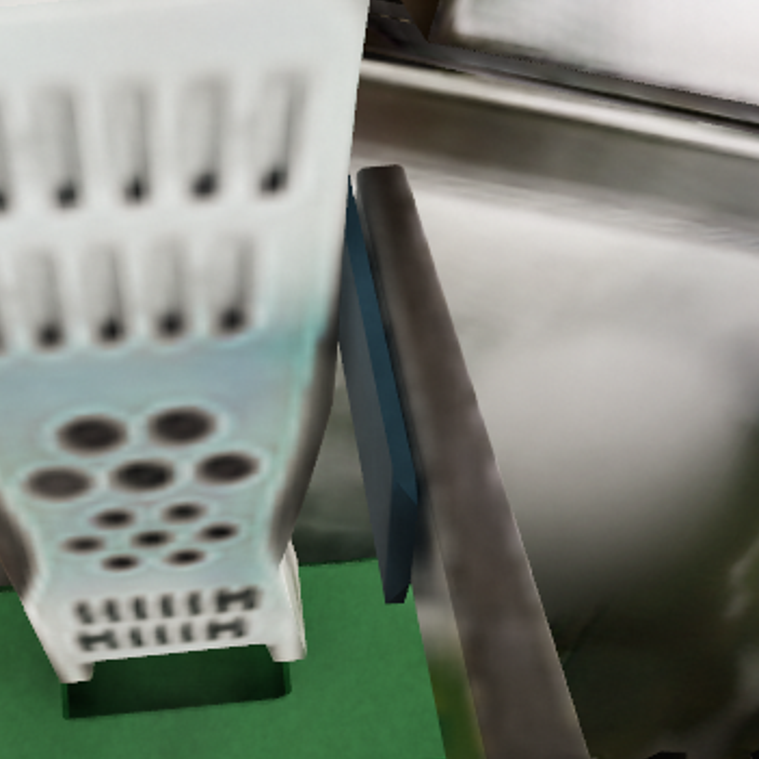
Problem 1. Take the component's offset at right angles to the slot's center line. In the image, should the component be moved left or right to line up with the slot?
Left
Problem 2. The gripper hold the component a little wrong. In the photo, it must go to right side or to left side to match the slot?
Left side
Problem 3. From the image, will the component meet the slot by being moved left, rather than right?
Yes
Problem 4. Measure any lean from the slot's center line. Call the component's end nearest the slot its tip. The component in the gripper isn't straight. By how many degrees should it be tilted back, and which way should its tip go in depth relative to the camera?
5°, tip away from the camera
